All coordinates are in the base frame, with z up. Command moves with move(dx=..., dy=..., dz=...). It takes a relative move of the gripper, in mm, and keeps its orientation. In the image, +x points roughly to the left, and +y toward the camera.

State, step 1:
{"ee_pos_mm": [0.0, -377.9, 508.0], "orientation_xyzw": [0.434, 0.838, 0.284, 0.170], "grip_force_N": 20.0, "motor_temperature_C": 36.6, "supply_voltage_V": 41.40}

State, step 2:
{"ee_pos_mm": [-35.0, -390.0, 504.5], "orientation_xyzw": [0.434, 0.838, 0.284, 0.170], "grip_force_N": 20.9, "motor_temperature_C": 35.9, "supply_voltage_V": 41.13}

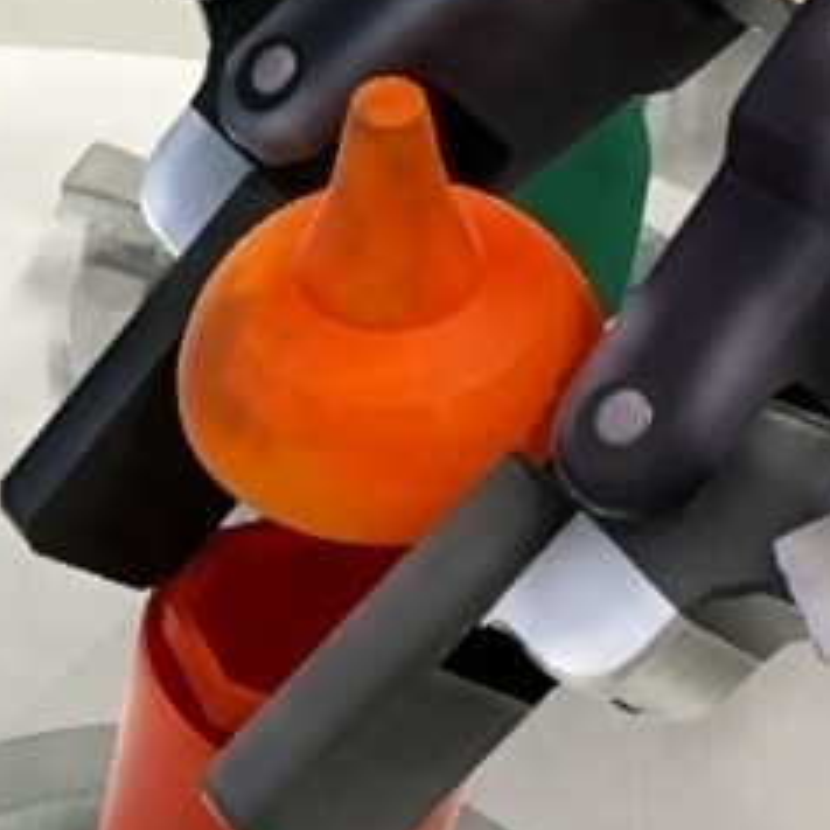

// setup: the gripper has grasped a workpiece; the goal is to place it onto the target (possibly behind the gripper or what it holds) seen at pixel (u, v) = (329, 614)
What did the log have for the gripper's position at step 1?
[0.0, -377.9, 508.0]

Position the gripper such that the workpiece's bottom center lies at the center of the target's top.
move(dx=0.8, dy=-1.6, dz=-28.4)

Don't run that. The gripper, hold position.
move(dx=0.0, dy=0.0, dz=0.0)
